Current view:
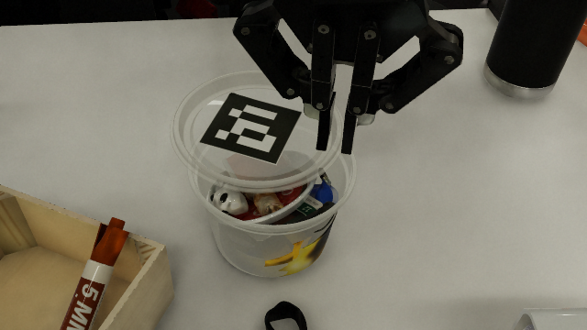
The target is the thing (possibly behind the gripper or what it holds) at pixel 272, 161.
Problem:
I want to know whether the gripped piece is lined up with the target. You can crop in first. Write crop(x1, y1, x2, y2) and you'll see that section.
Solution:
crop(90, 10, 390, 310)
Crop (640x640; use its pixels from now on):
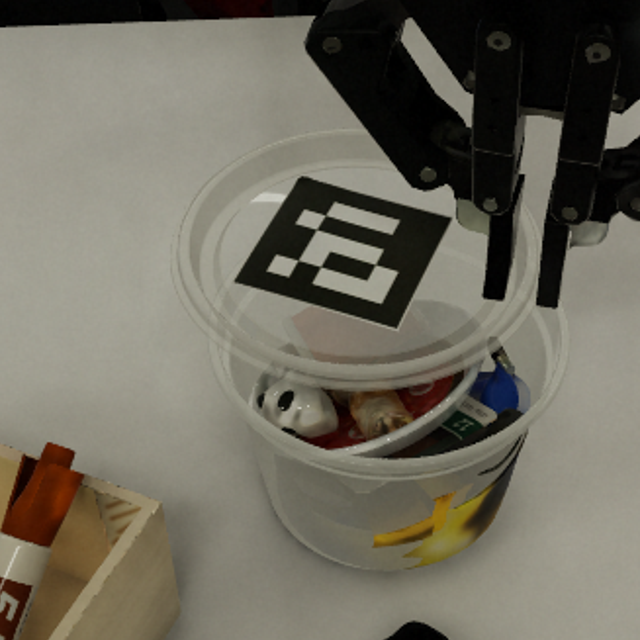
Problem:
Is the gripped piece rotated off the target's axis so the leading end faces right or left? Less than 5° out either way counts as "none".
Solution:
none
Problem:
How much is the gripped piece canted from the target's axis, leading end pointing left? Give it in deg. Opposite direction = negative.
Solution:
0
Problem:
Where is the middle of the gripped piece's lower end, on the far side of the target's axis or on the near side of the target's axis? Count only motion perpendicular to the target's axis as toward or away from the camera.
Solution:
Far side
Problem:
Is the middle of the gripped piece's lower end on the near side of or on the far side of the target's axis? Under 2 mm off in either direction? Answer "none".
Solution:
Far side
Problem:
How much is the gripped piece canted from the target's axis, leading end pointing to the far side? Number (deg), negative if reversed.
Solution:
1
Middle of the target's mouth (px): (390, 322)
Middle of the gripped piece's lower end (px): (359, 261)
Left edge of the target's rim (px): (217, 318)
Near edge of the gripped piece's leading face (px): (355, 381)
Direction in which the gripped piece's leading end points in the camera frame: [-0.06, 0.68, 0.73]
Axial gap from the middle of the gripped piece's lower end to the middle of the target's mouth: 7.1 mm
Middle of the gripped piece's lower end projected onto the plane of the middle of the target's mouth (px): (359, 276)
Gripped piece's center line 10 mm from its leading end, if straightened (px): (359, 238)
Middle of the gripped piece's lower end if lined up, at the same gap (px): (390, 307)
